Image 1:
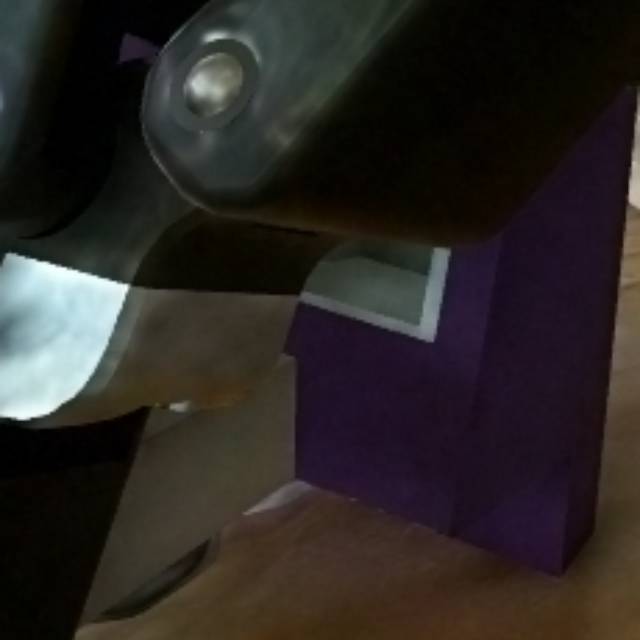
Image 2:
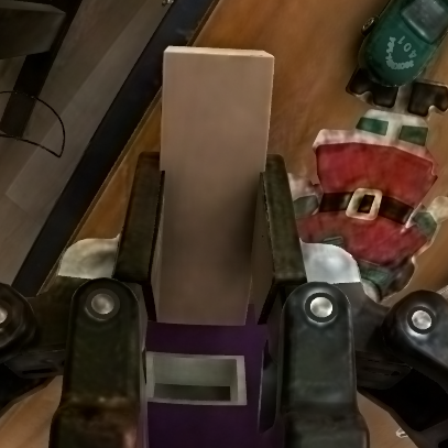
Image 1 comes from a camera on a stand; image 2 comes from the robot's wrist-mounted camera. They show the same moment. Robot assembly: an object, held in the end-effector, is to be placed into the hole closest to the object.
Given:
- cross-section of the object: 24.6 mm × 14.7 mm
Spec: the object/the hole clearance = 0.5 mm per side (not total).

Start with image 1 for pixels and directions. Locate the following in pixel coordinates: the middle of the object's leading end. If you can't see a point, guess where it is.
(209, 388)
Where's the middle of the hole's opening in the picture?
(347, 242)
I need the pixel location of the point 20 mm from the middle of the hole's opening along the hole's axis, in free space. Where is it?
(222, 266)
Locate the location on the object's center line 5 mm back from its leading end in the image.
(170, 409)
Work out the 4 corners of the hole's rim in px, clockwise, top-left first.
(279, 162), (441, 205), (419, 326), (260, 277)
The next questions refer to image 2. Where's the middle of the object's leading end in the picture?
(200, 309)
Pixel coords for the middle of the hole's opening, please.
(194, 378)
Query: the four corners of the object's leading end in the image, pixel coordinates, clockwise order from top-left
(160, 291), (240, 294), (245, 325), (156, 322)
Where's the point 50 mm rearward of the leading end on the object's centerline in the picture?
(212, 152)
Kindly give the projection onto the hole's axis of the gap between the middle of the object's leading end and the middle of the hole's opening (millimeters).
18.0 mm
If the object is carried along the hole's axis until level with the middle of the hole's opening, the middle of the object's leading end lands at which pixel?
(197, 341)
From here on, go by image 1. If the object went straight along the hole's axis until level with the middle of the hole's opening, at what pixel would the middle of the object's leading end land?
(324, 350)
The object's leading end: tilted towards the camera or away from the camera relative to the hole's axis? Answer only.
Towards
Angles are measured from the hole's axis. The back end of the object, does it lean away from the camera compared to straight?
Yes
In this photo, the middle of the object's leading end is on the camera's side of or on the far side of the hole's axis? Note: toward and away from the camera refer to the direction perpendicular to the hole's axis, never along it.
Far side
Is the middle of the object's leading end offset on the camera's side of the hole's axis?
No
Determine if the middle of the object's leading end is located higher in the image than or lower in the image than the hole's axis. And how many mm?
Lower, 12.7 mm
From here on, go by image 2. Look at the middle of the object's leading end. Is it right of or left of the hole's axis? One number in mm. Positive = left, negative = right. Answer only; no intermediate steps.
-0.1
